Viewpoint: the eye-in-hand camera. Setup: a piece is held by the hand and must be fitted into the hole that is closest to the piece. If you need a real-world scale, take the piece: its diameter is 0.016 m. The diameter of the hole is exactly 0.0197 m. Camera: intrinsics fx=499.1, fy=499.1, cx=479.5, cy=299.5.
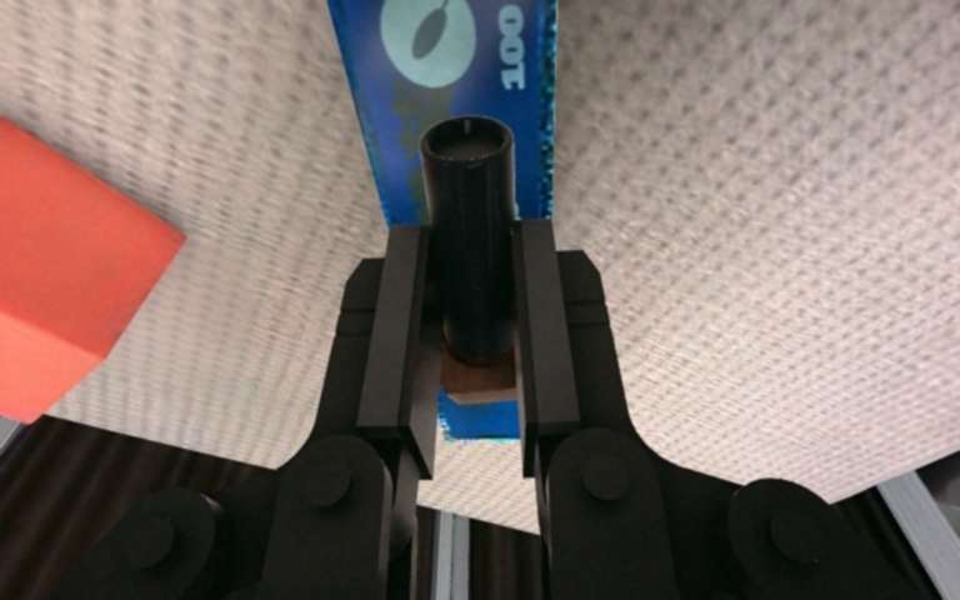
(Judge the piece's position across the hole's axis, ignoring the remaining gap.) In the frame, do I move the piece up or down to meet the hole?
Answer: up
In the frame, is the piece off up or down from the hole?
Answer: down
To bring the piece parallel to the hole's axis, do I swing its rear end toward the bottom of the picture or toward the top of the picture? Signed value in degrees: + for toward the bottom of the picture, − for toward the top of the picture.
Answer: 27
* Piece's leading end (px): (482, 328)
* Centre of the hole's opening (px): (481, 324)
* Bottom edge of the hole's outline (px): (481, 368)
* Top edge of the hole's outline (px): (481, 281)
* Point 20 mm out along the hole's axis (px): (477, 299)
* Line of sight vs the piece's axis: 39°
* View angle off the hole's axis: 13°
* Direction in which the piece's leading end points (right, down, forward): [0.06, 0.67, 0.74]
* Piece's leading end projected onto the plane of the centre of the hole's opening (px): (483, 333)
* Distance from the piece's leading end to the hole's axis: 2 mm
